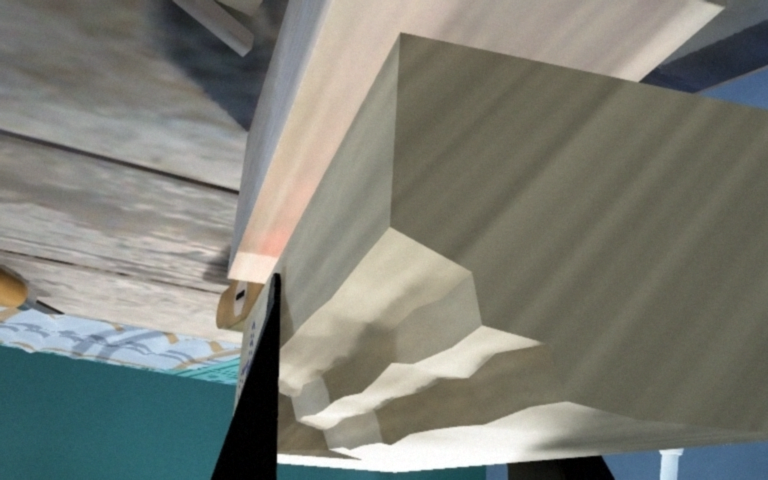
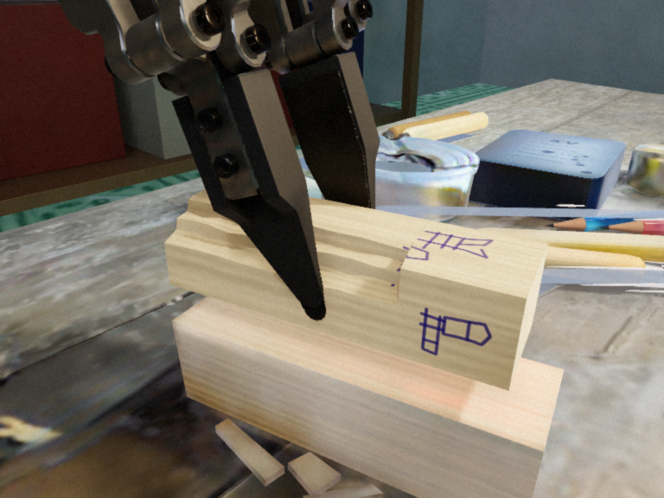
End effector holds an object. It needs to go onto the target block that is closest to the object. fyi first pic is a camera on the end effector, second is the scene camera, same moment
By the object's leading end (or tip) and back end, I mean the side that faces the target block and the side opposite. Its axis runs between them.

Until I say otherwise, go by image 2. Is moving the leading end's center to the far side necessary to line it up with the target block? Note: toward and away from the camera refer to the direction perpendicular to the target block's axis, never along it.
No

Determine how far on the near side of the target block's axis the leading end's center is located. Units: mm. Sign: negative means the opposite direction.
-4.7

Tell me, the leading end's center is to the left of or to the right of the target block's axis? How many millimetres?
Left, 4.1 mm

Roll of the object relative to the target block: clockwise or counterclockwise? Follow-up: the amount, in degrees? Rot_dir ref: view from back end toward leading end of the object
0 degrees

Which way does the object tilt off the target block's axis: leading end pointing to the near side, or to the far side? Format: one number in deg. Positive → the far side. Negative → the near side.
0

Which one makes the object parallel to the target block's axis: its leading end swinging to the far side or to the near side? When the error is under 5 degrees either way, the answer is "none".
none

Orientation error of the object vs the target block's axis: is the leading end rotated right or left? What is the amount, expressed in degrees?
0 degrees

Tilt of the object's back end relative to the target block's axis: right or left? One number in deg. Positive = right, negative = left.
0
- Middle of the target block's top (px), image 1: [377, 198]
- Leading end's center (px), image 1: [401, 260]
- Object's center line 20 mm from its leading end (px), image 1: [392, 418]
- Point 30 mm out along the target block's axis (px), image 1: [360, 419]
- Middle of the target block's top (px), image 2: [354, 343]
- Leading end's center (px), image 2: [340, 303]
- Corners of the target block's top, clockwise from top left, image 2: [170, 320], [235, 274], [565, 369], [545, 452]
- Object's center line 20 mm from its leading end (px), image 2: [341, 239]
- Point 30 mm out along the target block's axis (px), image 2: [356, 248]
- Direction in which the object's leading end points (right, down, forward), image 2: [-0.01, 0.90, 0.44]
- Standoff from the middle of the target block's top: 10.2 mm
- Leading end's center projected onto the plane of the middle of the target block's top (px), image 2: [340, 333]
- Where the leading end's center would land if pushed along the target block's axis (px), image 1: [406, 187]
